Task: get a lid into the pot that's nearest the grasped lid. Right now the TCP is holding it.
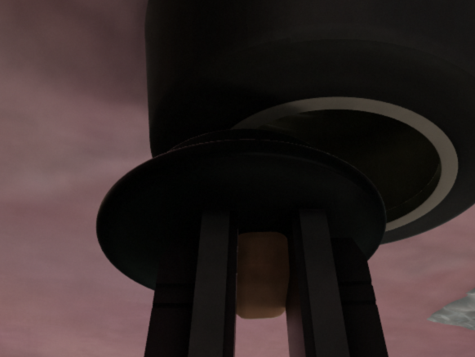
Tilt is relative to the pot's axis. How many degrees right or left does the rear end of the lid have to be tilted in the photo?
4.0° left.
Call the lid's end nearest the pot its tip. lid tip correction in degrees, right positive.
4.0
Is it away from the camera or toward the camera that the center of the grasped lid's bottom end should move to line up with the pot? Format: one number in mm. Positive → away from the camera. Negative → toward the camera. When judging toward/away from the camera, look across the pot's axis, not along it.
3
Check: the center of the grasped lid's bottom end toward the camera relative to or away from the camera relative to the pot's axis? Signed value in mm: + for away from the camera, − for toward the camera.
-3
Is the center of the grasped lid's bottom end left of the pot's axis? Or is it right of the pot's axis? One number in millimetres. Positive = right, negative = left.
-20
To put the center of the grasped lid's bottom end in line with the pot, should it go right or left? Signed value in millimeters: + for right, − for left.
20
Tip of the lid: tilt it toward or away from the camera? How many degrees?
Toward, 2.9°
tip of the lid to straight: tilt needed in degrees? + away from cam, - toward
-2.9°
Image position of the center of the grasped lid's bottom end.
(243, 190)
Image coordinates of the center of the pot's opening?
(331, 180)
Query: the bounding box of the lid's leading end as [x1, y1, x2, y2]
[148, 127, 336, 239]
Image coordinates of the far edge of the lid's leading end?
(248, 239)
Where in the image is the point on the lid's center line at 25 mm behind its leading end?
(245, 292)
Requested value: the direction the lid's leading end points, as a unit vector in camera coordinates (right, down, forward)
[-0.07, -0.77, 0.64]
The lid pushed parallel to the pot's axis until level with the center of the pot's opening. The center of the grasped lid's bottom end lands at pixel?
(245, 172)
